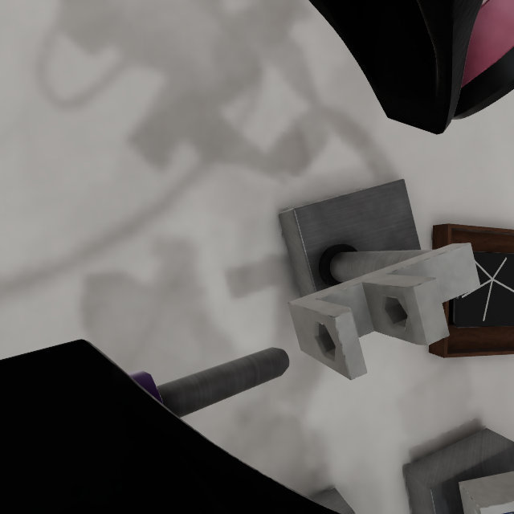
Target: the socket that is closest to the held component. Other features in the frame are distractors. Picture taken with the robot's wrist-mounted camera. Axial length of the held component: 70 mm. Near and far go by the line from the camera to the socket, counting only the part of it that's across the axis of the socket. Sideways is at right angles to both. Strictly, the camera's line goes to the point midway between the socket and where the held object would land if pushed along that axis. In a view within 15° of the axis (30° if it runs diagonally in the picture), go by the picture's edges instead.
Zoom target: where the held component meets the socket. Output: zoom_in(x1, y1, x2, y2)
zoom_in(190, 250, 390, 450)
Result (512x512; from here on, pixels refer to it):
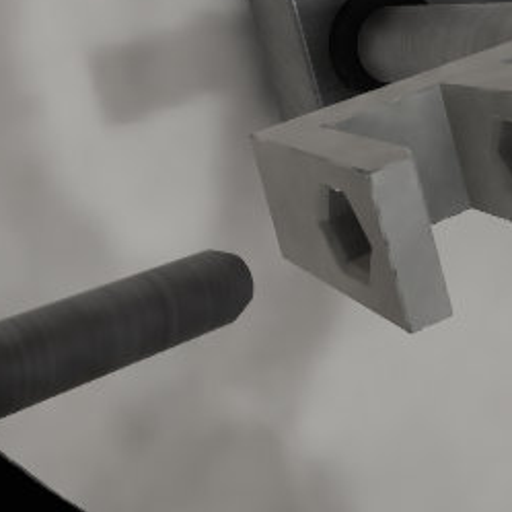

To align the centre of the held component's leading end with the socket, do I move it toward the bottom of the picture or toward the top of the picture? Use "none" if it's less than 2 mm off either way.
none

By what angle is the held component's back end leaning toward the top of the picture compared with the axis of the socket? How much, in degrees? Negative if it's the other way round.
1

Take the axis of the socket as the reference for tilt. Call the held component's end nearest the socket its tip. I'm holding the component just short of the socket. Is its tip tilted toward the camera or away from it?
Away from the camera.

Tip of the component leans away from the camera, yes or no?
Yes

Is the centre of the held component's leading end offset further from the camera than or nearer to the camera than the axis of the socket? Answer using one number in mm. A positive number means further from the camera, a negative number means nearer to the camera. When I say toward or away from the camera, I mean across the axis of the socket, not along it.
-0.1
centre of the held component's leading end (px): (237, 278)
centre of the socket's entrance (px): (342, 232)
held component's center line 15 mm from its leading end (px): (124, 321)
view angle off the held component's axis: 52°
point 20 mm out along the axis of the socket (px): (181, 297)
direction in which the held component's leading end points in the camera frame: [0.79, -0.10, 0.61]
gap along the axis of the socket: 13.5 mm
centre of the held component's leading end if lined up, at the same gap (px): (235, 275)
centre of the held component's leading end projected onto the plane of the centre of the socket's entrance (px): (343, 235)
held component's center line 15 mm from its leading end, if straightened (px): (108, 331)
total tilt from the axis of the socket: 23°
